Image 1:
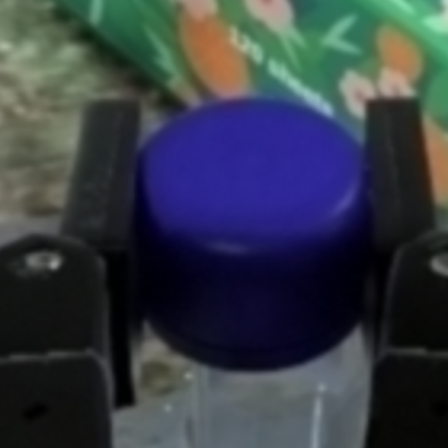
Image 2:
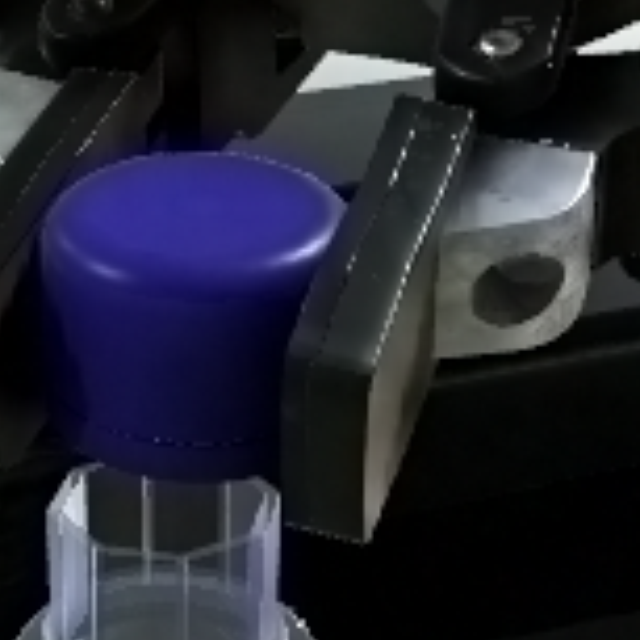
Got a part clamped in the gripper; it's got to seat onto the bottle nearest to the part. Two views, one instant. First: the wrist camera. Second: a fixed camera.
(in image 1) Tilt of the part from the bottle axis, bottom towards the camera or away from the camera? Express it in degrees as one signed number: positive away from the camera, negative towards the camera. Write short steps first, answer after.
If it were straight, the part would be seen about 39° from end-on
It's seen about 44° from end-on
Its top leans 44 - 39 = 5° away from the camera, so its bottom points towards the camera
=> -5
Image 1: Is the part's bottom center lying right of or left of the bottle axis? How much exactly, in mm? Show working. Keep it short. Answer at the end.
Bottom at [254, 285], bottle at [279, 356]
Gap along the axis ≈ 12.7 mm
Pushed straight on, it lands at [251, 346]
Its miss has a component of 28.6 px left
Scale that way ≈ 7.6 px/mm
Offset = 28.6 / 7.6 = 3.8 mm
=> 3.8 mm left
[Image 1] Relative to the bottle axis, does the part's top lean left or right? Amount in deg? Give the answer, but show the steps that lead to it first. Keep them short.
Bottom at [254, 285]
20 mm back along its center line: [250, 165]
If it were straight, that would be at [259, 175]
The difference has a component of 9.2 px left
At about 8.67 px/mm, that's 9.2 / 8.67 = 1.1 mm
Its top leans asin(1.1 / 20) = 3° that way, so its bottom points right
=> 3 deg left
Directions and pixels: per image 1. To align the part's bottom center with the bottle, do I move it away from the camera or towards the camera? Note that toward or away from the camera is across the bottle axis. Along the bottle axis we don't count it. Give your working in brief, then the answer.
Image 1: bottom at [254, 285], bottle at [279, 356]
Image 2: bottom at [194, 400], bottle at [164, 501]
Let g be the gap along the axis, d the offset away from image 1's camera, and s the offset to the right in image 1
s ≈ -3.8 mm
In image 1 it looks 8.5 mm out along the axis: 0.6 g + 0.8 d + 0.01 s = 8.5
In image 2 it looks 9.7 mm out along the axis: 0.87 g - 0.45 d + 0.2 s = 9.7
Solving: g = 12.6 mm, d = 1.2 mm
=> towards
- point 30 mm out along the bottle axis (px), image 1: [290, 201]
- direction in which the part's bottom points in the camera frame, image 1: [0.01, 0.71, 0.70]
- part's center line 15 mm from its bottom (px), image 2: [199, 260]
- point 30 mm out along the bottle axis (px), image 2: [164, 219]
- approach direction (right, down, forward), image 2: [0.03, 0.87, 0.50]
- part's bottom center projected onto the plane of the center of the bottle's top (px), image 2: [193, 514]
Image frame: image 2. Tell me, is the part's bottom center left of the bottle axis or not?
no
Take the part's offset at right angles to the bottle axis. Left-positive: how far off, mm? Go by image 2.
-2.9 mm
